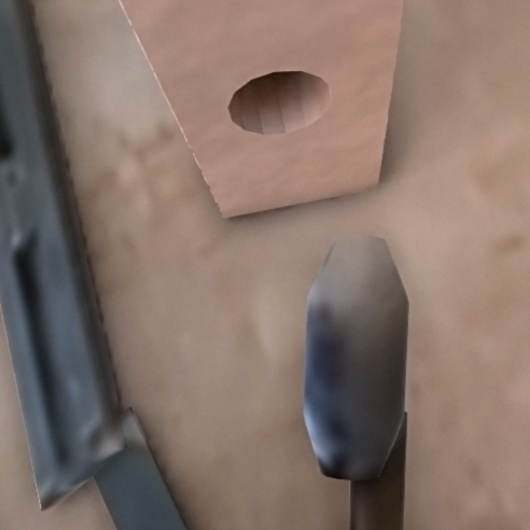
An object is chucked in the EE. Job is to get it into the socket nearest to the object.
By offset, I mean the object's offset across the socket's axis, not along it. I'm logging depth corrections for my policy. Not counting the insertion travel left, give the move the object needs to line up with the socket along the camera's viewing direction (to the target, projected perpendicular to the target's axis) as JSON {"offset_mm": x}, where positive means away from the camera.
{"offset_mm": 3.2}
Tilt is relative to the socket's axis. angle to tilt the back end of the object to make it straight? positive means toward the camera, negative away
+11°
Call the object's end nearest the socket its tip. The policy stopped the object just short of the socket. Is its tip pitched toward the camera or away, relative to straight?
Its tip is pitched toward the camera.
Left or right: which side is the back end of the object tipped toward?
Left
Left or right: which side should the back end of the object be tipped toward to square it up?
Right
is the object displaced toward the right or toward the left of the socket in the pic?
toward the right
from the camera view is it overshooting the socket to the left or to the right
to the right
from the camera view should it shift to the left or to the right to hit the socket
to the left
